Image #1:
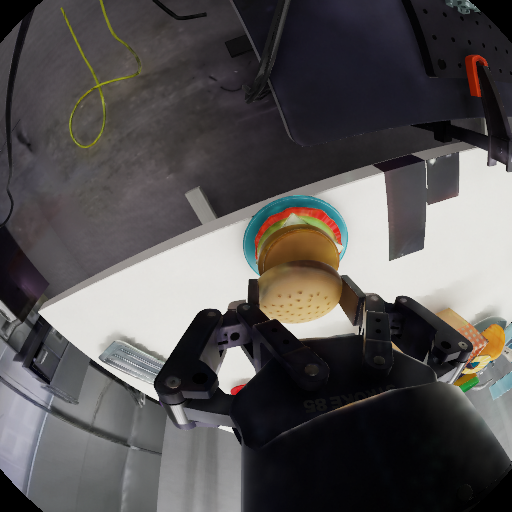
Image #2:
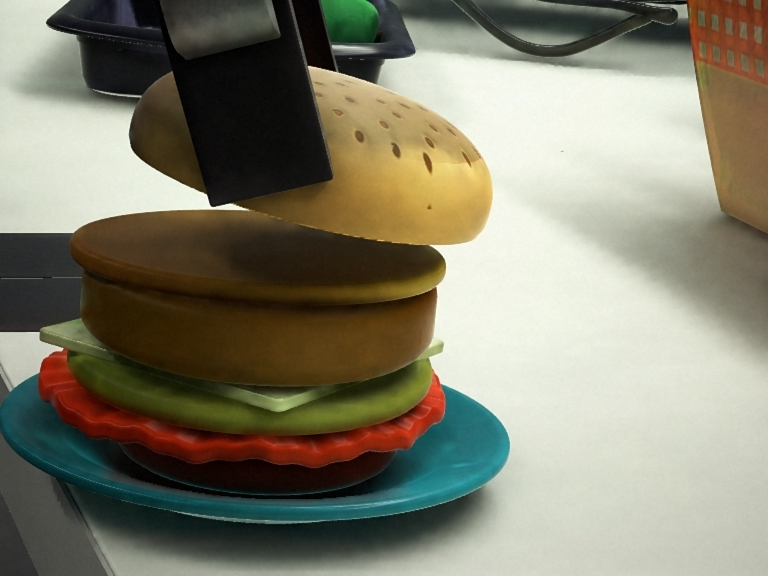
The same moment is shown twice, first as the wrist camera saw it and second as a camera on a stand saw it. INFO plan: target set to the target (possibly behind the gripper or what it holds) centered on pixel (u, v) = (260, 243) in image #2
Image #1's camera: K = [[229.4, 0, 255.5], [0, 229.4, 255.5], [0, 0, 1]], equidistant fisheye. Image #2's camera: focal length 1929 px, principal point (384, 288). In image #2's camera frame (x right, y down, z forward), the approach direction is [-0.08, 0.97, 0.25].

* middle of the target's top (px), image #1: (300, 270)
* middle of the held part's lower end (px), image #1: (297, 288)
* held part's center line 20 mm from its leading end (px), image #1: (300, 311)
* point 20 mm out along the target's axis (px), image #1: (304, 288)
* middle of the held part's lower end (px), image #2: (306, 189)
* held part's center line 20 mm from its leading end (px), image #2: (332, 86)
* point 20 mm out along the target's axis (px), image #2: (267, 139)
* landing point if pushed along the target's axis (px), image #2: (301, 251)
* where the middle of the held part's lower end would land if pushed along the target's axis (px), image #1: (295, 278)
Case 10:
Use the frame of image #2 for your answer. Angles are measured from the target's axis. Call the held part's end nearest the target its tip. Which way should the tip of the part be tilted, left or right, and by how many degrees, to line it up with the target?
Right, 10 degrees
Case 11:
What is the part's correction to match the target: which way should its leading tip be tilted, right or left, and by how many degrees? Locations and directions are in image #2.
Right, 10 degrees
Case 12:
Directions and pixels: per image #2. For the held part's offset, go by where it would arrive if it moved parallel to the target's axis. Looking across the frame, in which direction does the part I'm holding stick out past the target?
To the right.
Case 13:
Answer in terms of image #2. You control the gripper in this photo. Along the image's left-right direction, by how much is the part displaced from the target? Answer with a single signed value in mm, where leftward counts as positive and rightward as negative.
-7.9 mm
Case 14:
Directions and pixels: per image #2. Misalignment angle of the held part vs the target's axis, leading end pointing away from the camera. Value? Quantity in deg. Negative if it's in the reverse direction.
0
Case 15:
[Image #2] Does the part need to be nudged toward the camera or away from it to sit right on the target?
Away from it
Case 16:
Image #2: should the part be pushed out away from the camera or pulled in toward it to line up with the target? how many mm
pushed out away from the camera, 3.8 mm
